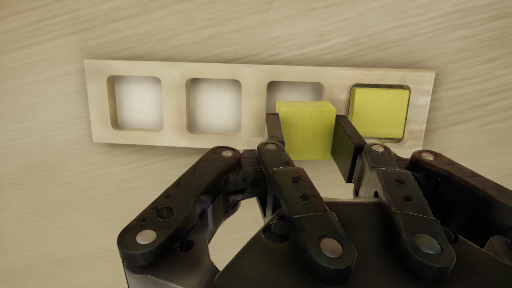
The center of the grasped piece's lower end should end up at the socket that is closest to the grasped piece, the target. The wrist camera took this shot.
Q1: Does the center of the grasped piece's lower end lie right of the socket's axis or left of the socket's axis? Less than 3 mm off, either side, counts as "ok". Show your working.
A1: Leading end at x=300, y=125, socket at x=294, y=110
Gap along the axis ≈ 8.9 mm
Pushed straight in, it lands at x=299, y=122
Its miss has a component of 5.9 px right
Scale that way ≈ 1.61 px/mm
Offset = 5.9 / 1.61 = 3.7 mm
So: Right
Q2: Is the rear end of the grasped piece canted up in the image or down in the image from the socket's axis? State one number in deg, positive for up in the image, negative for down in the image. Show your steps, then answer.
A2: Leading end at x=300, y=125
10 mm back along its center line: x=303, y=131
If it were straight, that would be at x=301, y=129
The difference has a component of 2.2 px down in the image
At about 1.73 px/mm, that's 2.2 / 1.73 = 1.3 mm
Its rear end leans asin(1.3 / 10) = 7° that way, so its leading end points up in the image
So: -7
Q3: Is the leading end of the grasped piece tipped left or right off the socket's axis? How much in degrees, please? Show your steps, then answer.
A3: Leading end at x=300, y=125
10 mm back along its center line: x=303, y=131
If it were straight, that would be at x=301, y=129
The difference has a component of 2.1 px right
At about 1.78 px/mm, that's 2.1 / 1.78 = 1.2 mm
Its rear end leans asin(1.2 / 10) = 7° that way, so its leading end points left
So: Left, 7°
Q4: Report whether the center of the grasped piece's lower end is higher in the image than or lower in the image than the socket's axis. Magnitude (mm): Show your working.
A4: Leading end at x=300, y=125, socket at x=294, y=110
Gap along the axis ≈ 8.9 mm
Pushed straight in, it lands at x=299, y=122
Its miss has a component of 11.9 px down in the image
Scale that way ≈ 1.59 px/mm
Offset = 11.9 / 1.59 = 7.5 mm
So: Lower, 7.5 mm
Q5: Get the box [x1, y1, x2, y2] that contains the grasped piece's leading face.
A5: [273, 100, 328, 149]
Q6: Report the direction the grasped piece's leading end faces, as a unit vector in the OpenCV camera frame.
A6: [-0.05, -0.37, 0.93]
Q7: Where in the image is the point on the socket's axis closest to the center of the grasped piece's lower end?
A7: x=294, y=113
